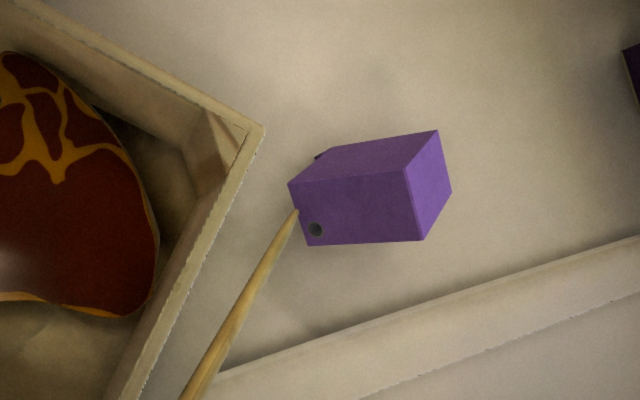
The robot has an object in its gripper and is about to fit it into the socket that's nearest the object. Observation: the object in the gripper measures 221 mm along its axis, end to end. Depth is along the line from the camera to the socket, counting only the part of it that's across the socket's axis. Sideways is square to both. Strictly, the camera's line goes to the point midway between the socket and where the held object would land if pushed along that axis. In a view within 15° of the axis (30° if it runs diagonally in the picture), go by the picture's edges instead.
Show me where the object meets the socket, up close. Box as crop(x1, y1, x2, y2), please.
crop(240, 160, 350, 270)
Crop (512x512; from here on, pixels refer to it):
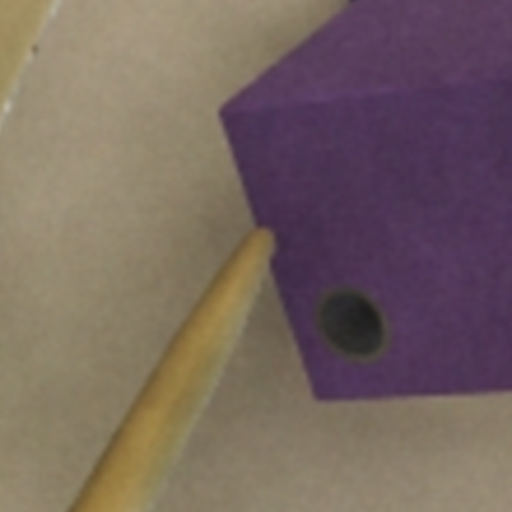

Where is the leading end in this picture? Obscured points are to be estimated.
(263, 237)

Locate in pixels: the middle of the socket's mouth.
(352, 324)

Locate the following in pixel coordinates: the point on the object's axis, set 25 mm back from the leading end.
(147, 444)

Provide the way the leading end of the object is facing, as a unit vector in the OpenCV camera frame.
[0.27, -0.53, 0.80]

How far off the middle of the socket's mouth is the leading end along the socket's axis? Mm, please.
1.9 mm

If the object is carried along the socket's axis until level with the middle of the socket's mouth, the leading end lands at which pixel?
(276, 226)

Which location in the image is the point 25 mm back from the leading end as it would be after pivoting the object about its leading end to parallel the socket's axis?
(83, 401)

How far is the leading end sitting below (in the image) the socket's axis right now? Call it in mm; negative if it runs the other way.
-9.4

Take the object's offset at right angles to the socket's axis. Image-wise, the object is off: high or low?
High

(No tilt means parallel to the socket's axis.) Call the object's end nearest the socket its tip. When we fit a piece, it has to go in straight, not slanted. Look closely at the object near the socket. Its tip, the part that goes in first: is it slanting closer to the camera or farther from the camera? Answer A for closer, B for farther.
B

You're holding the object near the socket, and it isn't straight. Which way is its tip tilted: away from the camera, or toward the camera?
away

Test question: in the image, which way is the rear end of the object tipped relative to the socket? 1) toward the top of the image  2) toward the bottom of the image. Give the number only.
2

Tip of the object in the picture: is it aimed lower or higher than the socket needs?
higher
